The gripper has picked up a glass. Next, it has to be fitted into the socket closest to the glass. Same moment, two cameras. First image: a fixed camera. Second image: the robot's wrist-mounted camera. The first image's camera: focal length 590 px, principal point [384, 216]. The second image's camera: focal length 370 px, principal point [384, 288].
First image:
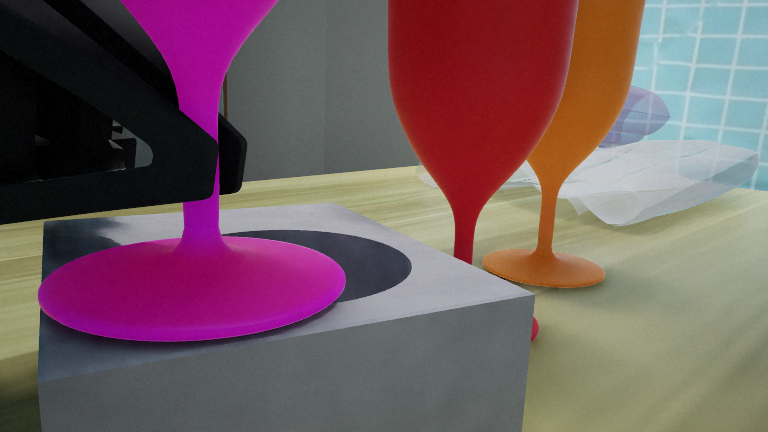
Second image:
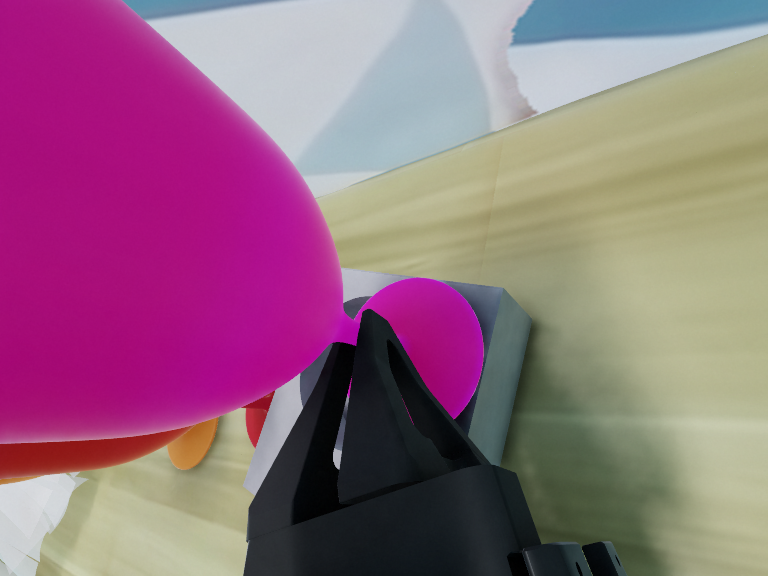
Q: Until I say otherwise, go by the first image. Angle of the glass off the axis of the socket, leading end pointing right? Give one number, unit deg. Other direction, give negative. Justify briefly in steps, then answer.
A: Leading end at [202, 282]
50 mm back along its center line: [198, 89]
If it were straight, that would be at [197, 89]
The difference has a component of 0.8 px right
At about 4.23 px/mm, that's 0.8 / 4.23 = 0.2 mm
Its back end leans asin(0.2 / 50) = 0° that way
=> 0
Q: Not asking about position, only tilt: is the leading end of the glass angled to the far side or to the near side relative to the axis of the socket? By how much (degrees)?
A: 0°
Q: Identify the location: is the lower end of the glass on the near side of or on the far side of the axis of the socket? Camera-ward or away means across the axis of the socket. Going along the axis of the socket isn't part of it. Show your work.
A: The first image: leading end at [202, 282], socket at [284, 260]
The second image: leading end at [406, 353], socket at [355, 369]
Let g be the gap along the axis, d the offset away from the first image's camera, and s the offset to the right in the first image
s ≈ -22.7 mm
In the first image it looks -5.6 mm out along the axis: 0.96 g + 0.29 d + 0.02 s = -5.6
In the second image it looks -12.8 mm across the axis (down is positive): 0.94 d - 0.34 s = -12.8
Solving: g = 1.2 mm, d = -21.8 mm
=> near side
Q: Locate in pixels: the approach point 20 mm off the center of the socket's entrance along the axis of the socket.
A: [284, 197]
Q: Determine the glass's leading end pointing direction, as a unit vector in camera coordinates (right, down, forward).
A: [-0.04, 0.98, 0.22]
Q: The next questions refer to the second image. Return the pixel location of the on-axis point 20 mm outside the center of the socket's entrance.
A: [330, 363]
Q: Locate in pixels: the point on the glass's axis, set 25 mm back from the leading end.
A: [377, 342]
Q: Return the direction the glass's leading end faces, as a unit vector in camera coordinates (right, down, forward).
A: [0.54, 0.32, 0.78]
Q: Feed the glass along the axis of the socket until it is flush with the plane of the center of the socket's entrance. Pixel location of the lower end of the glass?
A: [408, 353]
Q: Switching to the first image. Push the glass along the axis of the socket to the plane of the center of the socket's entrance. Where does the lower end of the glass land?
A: [202, 286]
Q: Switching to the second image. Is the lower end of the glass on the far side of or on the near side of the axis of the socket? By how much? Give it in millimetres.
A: 28.1 mm to the near side
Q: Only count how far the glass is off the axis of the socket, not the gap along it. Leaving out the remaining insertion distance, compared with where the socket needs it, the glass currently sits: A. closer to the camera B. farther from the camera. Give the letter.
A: A
